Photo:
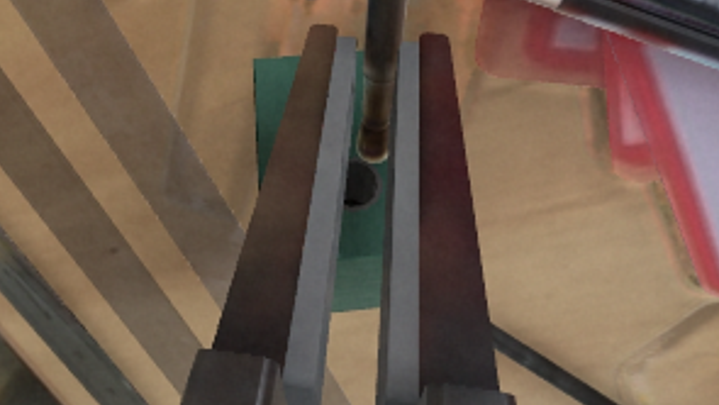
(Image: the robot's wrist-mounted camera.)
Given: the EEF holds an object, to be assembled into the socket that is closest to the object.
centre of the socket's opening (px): (353, 183)
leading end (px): (372, 150)
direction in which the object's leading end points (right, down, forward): [0.01, 0.76, 0.65]

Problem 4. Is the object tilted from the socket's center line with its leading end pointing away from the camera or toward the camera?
toward

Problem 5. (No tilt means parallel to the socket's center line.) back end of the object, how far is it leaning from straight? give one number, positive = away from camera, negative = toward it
+11°
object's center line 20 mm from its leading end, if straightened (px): (384, 85)

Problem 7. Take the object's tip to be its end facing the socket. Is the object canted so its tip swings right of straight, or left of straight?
Right
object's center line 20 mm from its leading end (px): (381, 66)
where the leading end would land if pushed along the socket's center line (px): (368, 175)

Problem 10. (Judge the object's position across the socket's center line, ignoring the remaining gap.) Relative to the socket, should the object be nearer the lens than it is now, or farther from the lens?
Nearer

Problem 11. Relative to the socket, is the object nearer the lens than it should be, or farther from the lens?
Farther
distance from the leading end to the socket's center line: 4 mm
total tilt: 11°
